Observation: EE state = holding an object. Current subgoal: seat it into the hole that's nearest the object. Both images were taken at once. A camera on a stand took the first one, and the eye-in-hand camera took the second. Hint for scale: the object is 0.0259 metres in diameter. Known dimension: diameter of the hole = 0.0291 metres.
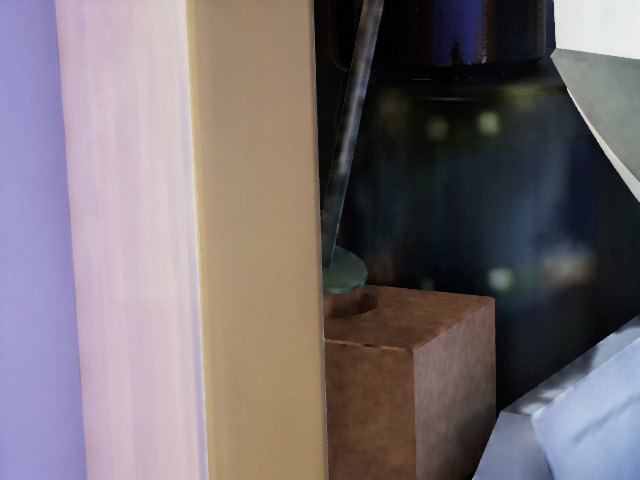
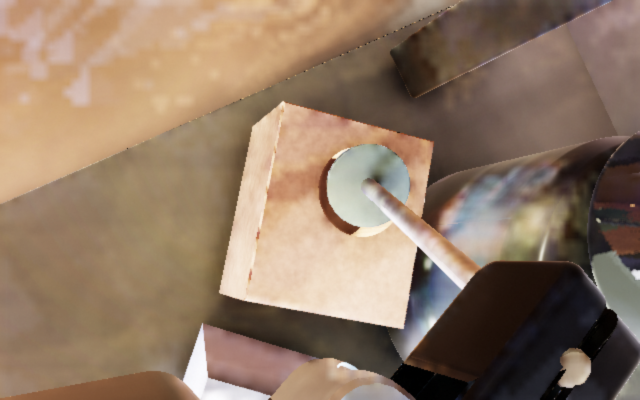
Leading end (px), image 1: (320, 270)
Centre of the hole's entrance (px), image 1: (327, 303)
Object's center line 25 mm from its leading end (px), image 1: (336, 190)
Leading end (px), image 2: (367, 185)
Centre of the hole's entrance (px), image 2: (361, 191)
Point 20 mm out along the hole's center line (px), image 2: (386, 185)
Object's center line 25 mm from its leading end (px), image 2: (385, 201)
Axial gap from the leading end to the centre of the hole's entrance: 10.1 mm
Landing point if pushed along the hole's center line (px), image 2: (355, 188)
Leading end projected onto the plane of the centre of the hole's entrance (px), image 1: (321, 305)

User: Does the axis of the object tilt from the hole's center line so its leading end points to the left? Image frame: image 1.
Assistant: Yes

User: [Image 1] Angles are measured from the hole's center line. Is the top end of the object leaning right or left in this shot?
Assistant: Right.

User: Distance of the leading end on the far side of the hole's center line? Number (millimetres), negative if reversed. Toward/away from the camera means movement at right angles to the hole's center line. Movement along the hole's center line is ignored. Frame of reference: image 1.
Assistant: -1.5

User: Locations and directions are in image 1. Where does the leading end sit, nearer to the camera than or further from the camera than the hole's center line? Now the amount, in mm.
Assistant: 1.5 mm nearer

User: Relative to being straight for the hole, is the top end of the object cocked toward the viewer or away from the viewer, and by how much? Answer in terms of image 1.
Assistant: Toward the viewer, 15°

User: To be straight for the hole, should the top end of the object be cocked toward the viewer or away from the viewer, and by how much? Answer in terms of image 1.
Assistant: Away from the viewer, 15°
